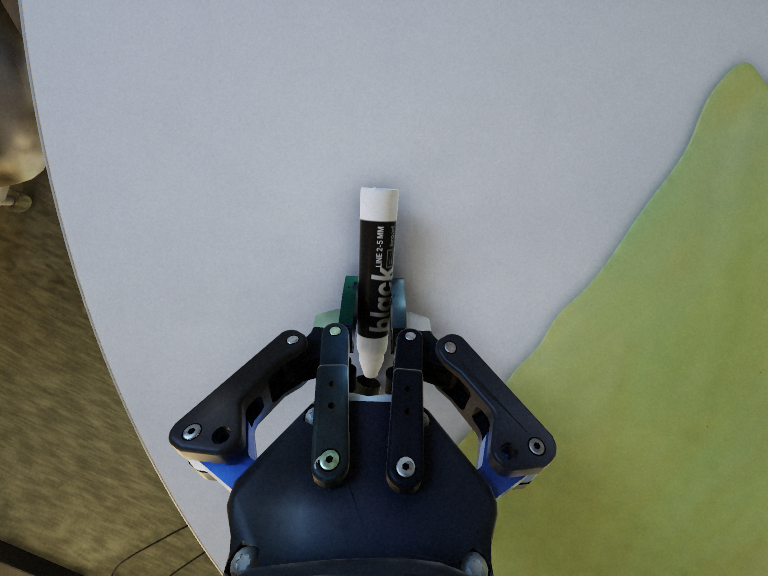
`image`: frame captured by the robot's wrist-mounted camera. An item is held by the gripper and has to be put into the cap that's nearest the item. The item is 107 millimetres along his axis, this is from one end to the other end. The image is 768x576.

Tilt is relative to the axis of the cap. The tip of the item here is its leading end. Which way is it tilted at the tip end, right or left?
right

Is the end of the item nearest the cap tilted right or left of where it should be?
right

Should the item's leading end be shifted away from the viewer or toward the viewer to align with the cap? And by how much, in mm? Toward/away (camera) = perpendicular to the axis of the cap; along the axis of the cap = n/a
0 mm

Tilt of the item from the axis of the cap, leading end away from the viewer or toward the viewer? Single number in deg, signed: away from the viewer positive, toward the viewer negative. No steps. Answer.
+8
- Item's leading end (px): (370, 374)
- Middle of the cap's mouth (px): (368, 381)
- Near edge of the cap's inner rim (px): (366, 387)
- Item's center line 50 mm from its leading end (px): (374, 296)
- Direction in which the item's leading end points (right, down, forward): [-0.05, 0.95, 0.31]
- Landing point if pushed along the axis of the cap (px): (368, 381)
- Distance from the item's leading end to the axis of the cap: 0 mm
